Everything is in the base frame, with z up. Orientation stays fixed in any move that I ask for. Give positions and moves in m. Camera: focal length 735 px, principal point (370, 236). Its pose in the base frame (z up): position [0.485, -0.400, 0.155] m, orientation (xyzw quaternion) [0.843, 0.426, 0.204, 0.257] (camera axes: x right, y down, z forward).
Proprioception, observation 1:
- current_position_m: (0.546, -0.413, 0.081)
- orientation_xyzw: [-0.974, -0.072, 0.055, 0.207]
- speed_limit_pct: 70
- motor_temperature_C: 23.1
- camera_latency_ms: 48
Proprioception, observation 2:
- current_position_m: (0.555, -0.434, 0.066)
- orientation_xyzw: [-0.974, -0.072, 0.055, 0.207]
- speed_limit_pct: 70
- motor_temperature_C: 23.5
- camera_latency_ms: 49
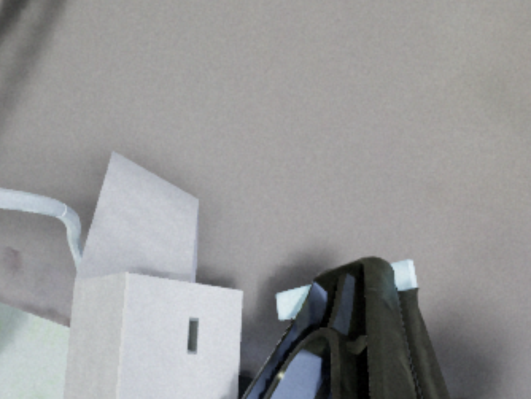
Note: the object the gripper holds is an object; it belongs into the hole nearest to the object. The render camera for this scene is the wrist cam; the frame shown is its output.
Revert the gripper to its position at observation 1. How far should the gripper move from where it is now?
(-0.009, 0.021, 0.015)

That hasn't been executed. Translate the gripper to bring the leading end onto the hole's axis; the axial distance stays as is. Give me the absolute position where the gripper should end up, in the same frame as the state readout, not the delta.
(0.550, -0.438, 0.073)
